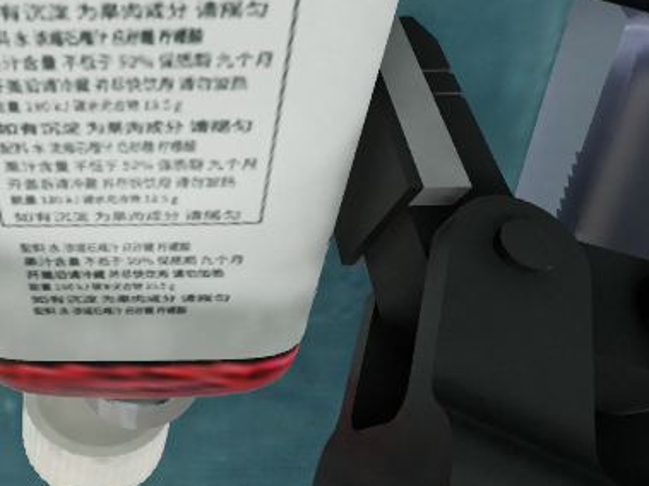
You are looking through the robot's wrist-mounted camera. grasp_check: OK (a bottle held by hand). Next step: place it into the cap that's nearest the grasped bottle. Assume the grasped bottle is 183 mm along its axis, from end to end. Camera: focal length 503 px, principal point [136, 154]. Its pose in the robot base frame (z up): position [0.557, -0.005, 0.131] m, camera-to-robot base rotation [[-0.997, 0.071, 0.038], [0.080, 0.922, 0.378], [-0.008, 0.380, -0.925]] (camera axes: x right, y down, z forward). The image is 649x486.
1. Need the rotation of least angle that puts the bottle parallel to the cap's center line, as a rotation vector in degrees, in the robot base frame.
[12, -3, -8]
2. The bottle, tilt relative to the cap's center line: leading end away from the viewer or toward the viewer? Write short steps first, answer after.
If it were straight, the bottle would be seen about 45° from end-on
It's seen about 32° from end-on
Its rear end leans 45 - 32 = 13° toward the viewer, so its leading end points away from the viewer
So: away
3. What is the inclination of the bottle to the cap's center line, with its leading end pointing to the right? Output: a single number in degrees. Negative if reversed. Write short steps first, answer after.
Leading end at [139, 365]
50 mm back along its center line: [136, 226]
If it were straight, that would be at [167, 198]
The difference has a component of 27.1 px to the left
At about 4.61 px/mm, that's 27.1 / 4.61 = 5.9 mm
Its rear end leans asin(5.9 / 50) = 7° that way, so its leading end points to the right
So: +7
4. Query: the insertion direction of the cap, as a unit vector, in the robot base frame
[0.20, 0.98, 0.00]
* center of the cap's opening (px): [99, 388]
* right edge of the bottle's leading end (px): [202, 371]
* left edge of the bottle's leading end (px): [78, 360]
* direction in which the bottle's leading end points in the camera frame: [0.02, 0.82, 0.57]
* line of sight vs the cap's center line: 42 degrees
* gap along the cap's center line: 9.3 mm
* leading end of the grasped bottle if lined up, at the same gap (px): [103, 362]
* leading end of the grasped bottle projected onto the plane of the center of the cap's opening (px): [135, 391]
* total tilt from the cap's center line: 15 degrees
